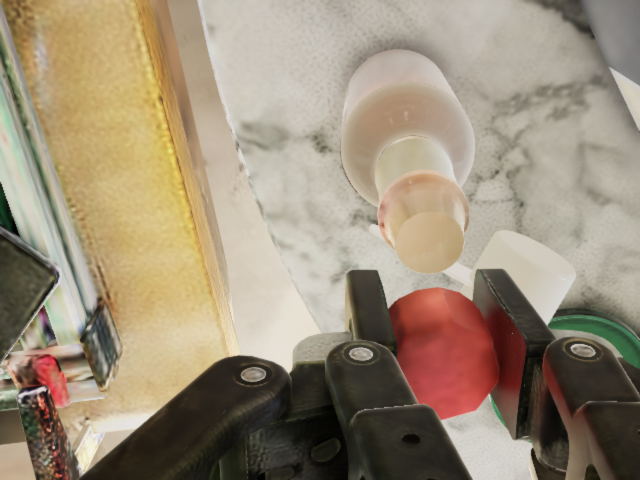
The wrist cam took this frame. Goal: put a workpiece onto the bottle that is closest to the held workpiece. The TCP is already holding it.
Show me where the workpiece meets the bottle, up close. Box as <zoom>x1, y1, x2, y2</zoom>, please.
<zoom>260, 120, 540, 400</zoom>
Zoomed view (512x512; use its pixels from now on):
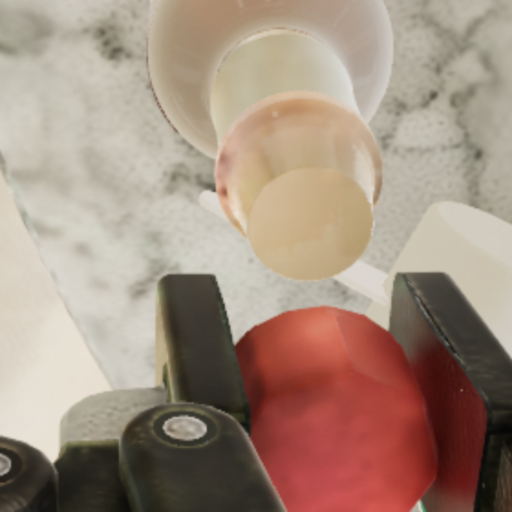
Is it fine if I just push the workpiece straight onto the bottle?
No. Tilt the workpiece's tail end 3.7 deg to the left and 4.9 deg toward the viewer, pivoting on its leading end. Move the workpiece 0.0043 m to the right and 0.0064 m toward the viewer. Then guide it straight on.
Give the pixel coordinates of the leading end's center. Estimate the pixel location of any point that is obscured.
(310, 393)
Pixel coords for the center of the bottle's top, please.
(310, 225)
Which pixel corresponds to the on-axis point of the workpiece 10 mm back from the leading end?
(325, 442)
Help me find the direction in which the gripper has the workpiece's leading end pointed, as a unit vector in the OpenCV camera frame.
[-0.04, -0.45, 0.89]
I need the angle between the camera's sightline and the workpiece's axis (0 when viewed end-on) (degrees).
35.9
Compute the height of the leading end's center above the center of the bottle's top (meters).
0.0349
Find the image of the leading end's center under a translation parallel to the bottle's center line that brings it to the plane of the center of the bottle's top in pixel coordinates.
(289, 270)
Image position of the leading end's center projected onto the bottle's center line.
(337, 341)
